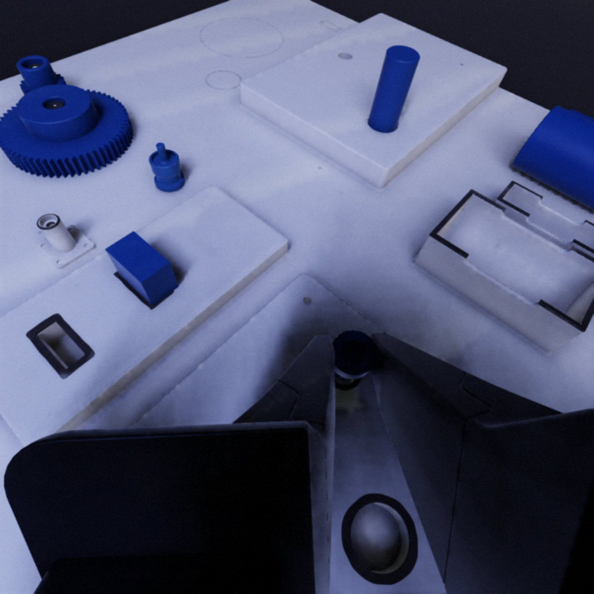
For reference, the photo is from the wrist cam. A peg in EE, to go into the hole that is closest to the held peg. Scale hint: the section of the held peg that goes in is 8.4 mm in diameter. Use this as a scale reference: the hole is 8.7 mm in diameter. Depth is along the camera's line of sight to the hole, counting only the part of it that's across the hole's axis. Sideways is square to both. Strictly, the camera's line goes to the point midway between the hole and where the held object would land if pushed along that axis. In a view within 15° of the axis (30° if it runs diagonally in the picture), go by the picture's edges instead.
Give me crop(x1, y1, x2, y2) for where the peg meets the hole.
crop(290, 300, 390, 400)
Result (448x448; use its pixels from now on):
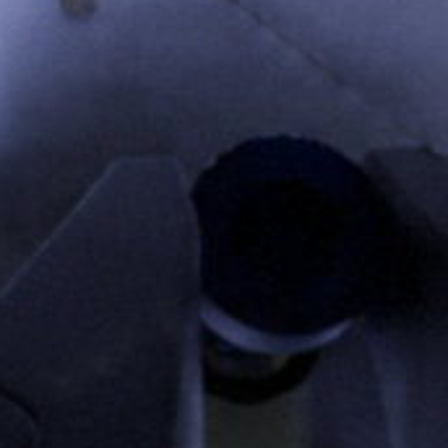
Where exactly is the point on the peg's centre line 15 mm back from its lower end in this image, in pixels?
[261, 277]
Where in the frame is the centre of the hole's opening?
[242, 324]
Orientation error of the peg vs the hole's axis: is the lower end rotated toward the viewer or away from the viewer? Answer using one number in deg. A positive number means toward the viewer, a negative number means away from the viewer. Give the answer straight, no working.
-14
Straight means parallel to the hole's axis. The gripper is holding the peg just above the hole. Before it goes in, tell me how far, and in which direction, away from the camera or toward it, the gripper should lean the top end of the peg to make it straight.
14 degrees, away from the camera
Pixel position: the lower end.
[243, 311]
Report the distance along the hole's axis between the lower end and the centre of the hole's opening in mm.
2.6 mm
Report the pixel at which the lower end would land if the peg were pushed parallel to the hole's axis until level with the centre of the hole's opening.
[237, 322]
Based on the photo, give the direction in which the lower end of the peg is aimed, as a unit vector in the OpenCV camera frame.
[0.04, 0.34, 0.94]
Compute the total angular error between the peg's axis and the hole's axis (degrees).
14°
